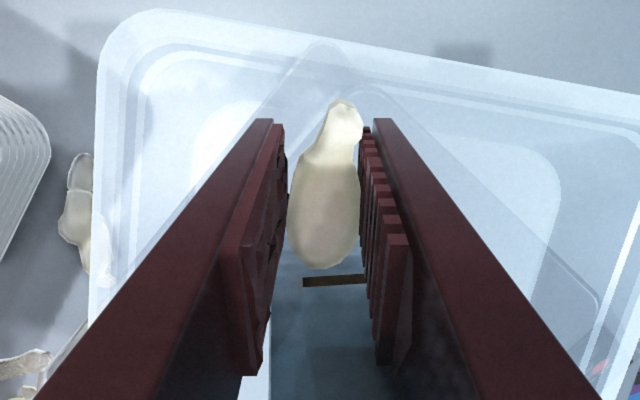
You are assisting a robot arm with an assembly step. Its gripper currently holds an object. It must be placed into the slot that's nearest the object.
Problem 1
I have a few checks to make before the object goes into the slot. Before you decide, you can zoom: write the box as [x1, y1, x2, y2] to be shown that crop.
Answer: [170, 70, 440, 340]
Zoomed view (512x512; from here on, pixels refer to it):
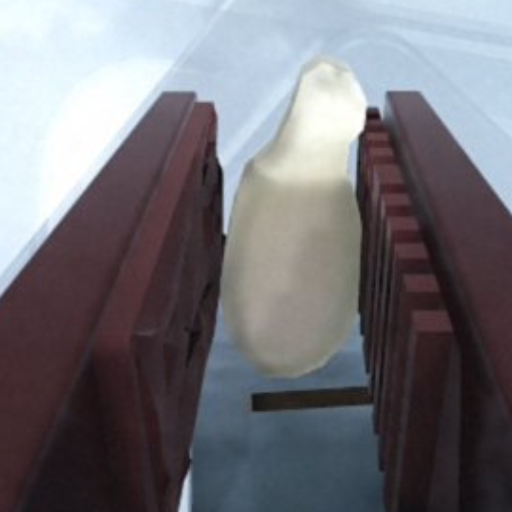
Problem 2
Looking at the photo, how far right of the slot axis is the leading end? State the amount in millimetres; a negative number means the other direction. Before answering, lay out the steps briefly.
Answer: Leading end at [283, 371], slot at [330, 397]
Gap along the axis ≈ 2.3 mm
Pushed straight in, it lands at [283, 390]
Its miss has a component of 46.9 px left
Scale that way ≈ 8.83 px/mm
Offset = 46.9 / 8.83 = 5.3 mm
Final answer: -5.3
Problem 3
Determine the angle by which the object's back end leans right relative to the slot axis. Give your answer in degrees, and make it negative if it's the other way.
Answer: 8
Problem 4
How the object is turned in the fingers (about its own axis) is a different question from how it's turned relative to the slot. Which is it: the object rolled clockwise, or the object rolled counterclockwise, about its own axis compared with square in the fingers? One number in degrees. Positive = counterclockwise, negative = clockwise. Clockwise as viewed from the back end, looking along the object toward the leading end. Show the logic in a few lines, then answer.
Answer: Across its leading end, its midline runs from [250, 370] to [316, 371]
Square in the fingers, that would run from [250, 367] to [316, 375]
So it's rolled about 10° counterclockwise
Final answer: 10
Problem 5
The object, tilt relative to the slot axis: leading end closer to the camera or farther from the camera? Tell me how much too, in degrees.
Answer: 10° farther
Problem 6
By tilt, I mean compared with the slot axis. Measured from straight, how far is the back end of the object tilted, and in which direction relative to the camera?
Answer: 10°, toward the camera
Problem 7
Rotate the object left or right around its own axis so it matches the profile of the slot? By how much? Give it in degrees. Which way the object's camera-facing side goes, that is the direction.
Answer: 2° left
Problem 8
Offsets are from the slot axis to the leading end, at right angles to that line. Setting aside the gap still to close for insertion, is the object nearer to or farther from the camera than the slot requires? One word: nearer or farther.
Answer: farther
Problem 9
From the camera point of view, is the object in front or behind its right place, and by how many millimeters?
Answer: Behind, 1.8 mm
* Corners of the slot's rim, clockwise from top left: [248, 393], [402, 383], [415, 401], [252, 412]
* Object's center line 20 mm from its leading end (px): [306, 206]
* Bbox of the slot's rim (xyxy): [248, 383, 415, 412]
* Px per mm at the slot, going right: 9.0
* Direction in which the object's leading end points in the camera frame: [-0.12, 0.92, 0.38]
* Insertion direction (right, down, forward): [0.01, 0.98, 0.21]
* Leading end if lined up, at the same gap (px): [330, 377]
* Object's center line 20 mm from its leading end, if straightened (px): [282, 197]
